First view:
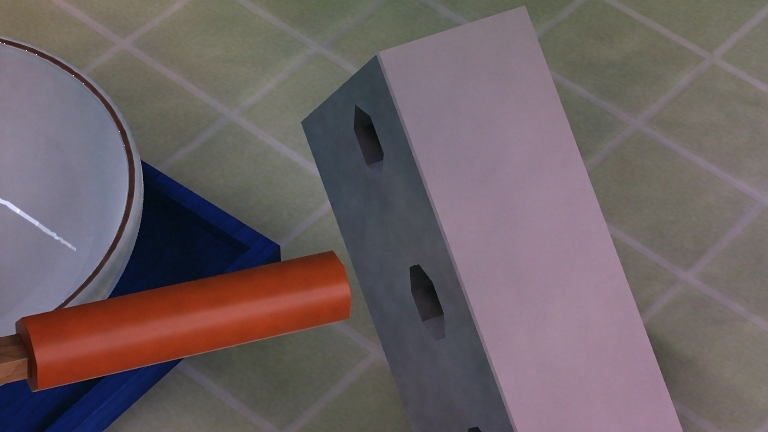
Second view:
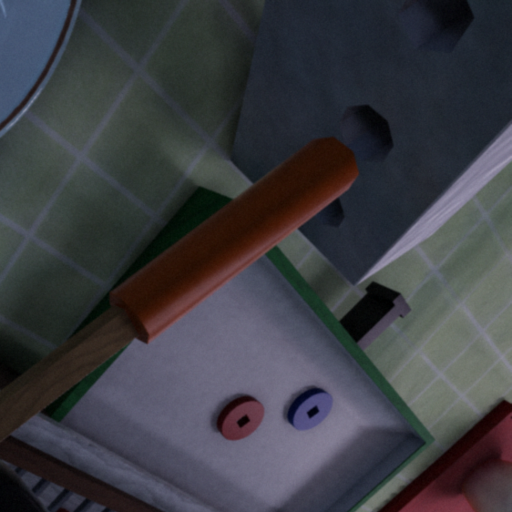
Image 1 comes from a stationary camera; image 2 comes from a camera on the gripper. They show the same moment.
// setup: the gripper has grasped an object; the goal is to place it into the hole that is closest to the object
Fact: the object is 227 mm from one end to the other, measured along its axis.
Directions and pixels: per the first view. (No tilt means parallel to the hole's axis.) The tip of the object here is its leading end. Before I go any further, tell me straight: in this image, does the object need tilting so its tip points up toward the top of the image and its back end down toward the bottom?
Yes

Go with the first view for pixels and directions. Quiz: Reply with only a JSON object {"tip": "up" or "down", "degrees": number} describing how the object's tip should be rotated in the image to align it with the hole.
{"tip": "up", "degrees": 6}

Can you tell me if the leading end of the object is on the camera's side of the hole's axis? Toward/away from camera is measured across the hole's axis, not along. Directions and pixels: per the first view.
Yes

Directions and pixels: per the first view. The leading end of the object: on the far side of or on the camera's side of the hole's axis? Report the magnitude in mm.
5.0 mm to the camera's side

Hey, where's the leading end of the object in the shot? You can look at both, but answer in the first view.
(337, 285)

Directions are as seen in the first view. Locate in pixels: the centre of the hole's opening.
(427, 302)

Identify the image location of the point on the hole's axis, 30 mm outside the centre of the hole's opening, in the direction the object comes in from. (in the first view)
(310, 344)

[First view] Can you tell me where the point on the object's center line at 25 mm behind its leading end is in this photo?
(236, 308)

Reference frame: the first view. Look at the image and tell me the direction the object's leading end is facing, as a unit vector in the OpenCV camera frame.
[0.91, -0.19, 0.37]

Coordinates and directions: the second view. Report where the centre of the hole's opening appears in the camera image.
(365, 134)

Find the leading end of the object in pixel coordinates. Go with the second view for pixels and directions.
(331, 163)

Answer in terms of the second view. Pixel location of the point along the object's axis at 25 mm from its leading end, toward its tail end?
(265, 214)

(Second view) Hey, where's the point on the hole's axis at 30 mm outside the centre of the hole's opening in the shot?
(282, 190)

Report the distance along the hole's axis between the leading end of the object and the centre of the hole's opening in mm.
20.6 mm

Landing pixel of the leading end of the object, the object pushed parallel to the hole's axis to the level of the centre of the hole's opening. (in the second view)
(393, 121)

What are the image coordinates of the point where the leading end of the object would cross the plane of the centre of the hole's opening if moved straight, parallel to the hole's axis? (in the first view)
(418, 257)

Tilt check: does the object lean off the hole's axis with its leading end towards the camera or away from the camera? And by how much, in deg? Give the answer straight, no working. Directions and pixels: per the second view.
8 degrees away

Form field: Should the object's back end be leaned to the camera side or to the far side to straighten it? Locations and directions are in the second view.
The back end should be leaned 8° to the far side.
